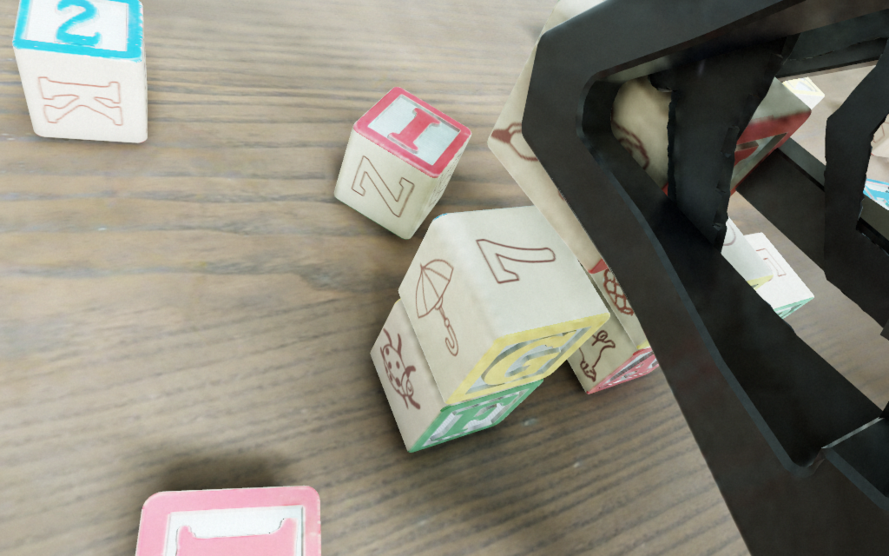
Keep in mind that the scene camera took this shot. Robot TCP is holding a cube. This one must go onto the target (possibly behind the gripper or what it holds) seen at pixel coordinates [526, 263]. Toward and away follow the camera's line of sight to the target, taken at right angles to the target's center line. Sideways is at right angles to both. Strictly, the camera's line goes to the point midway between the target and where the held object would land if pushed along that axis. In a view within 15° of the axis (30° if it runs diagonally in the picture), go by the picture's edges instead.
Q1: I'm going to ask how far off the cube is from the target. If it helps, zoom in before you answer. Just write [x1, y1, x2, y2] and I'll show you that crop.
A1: [350, 20, 740, 410]
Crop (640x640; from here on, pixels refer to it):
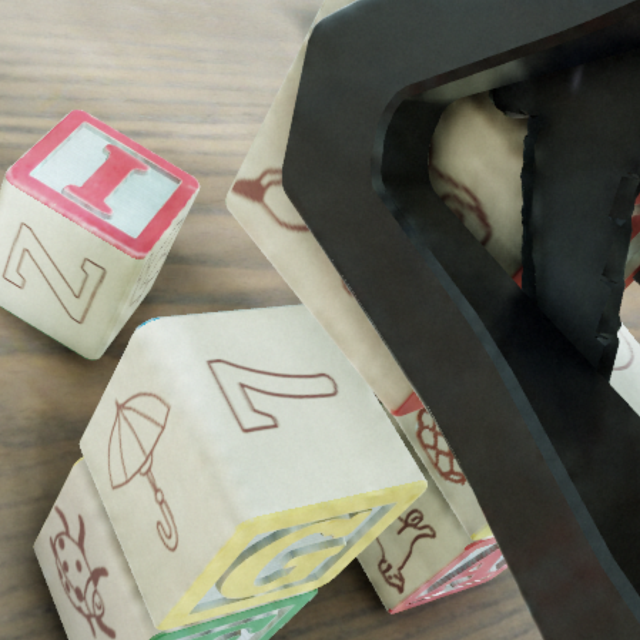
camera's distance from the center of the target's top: 12.2 cm
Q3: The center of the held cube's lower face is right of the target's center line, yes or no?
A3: yes
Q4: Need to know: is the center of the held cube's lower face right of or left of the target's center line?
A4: right
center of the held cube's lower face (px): x=391, y=286
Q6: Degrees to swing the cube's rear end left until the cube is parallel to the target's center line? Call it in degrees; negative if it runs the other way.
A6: -1
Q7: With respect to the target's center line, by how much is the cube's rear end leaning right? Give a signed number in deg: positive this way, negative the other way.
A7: -1
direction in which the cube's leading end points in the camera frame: [-0.33, 0.59, 0.74]
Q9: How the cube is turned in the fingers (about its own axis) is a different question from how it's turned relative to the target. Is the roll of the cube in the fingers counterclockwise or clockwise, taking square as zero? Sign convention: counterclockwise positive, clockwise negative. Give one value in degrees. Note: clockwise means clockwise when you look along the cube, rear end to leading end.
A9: 8
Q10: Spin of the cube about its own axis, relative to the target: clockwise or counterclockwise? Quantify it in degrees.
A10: 9 deg counterclockwise
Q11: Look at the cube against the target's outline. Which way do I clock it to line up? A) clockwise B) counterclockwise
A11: A
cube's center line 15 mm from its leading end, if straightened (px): x=470, y=182
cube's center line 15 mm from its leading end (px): x=469, y=180
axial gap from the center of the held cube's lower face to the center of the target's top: 21 mm
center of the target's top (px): x=289, y=399
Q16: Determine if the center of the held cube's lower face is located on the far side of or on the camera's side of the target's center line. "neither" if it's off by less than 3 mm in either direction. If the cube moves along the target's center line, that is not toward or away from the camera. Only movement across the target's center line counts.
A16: neither
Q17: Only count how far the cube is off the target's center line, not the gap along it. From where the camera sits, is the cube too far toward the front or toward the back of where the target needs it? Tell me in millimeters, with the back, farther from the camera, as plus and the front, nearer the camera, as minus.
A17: +2 mm
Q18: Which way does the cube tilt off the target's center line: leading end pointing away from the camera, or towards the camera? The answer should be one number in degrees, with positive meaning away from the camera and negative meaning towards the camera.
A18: -1
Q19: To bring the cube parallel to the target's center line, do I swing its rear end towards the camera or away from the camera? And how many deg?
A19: 1 deg towards
